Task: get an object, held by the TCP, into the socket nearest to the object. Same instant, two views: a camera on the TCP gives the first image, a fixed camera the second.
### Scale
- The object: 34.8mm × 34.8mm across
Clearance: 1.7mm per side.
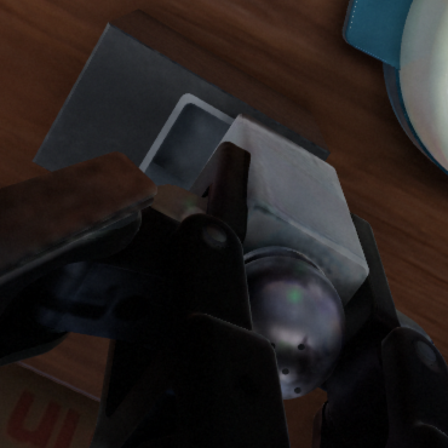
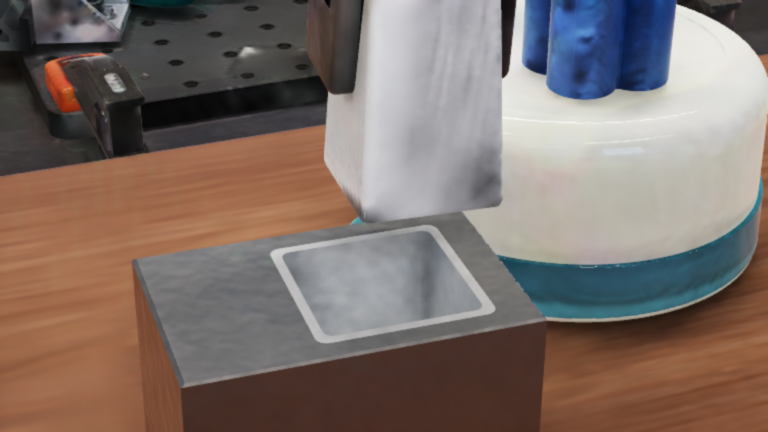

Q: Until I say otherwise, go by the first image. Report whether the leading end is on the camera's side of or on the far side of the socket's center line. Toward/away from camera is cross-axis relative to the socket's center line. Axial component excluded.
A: camera's side

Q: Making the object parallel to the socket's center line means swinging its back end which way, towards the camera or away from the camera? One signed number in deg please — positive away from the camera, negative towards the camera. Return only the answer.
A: 0.7

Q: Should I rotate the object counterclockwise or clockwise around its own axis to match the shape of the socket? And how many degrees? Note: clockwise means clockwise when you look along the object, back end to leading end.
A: counterclockwise, 1.5°

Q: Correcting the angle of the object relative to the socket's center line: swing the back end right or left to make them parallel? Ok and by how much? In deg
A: left, 1.4°

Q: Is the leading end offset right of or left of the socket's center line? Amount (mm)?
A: right, 16 mm

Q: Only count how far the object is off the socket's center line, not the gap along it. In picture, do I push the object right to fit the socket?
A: No

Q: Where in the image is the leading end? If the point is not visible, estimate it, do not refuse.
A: [258, 184]

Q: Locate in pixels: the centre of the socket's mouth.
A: [208, 175]

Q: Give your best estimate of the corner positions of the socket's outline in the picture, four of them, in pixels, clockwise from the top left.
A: [187, 100], [286, 157], [227, 245], [131, 192]

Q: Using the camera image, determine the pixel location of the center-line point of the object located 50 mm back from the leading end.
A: [271, 273]

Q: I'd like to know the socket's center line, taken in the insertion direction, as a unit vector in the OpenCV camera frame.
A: [0.02, -0.23, 0.97]

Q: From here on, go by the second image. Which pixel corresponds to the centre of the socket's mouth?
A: [379, 280]

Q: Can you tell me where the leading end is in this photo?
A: [411, 184]

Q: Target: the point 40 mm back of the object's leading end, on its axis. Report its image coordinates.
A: [415, 27]

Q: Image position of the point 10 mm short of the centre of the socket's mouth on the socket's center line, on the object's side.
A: [380, 243]

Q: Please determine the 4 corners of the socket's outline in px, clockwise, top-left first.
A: [279, 253], [428, 229], [485, 308], [325, 337]

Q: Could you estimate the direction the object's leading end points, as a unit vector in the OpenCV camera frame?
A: [-0.02, 0.88, 0.47]

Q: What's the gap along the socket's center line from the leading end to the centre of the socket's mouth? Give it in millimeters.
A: 18 mm

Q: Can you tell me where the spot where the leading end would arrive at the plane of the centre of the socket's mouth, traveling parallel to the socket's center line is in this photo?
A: [410, 248]

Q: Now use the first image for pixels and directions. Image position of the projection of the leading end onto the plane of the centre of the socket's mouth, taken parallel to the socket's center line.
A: [256, 164]
